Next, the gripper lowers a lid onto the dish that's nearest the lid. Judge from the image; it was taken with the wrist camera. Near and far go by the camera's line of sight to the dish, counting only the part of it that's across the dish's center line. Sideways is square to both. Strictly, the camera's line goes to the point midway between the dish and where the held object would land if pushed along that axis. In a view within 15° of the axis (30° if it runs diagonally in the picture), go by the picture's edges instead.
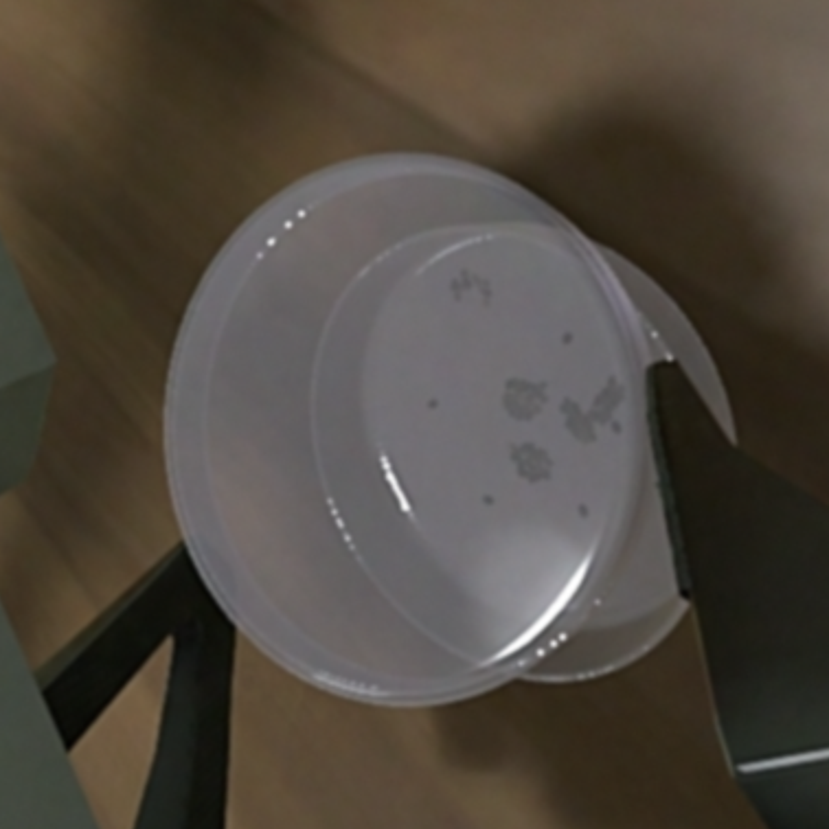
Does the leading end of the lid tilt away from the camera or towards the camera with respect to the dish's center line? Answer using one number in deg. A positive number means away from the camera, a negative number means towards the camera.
+16
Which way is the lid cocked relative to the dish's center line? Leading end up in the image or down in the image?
Down
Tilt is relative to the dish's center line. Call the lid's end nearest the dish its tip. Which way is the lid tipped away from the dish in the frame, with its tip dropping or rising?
dropping
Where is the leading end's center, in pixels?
(399, 407)
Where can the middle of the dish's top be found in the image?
(478, 448)
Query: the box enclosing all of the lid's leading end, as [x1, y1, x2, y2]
[202, 168, 659, 687]
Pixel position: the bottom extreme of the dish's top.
(591, 680)
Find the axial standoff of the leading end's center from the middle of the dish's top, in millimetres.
17.3
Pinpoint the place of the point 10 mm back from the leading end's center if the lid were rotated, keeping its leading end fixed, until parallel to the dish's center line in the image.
(366, 420)
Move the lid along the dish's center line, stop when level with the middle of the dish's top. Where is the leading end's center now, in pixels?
(449, 386)
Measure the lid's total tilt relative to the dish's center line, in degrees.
18
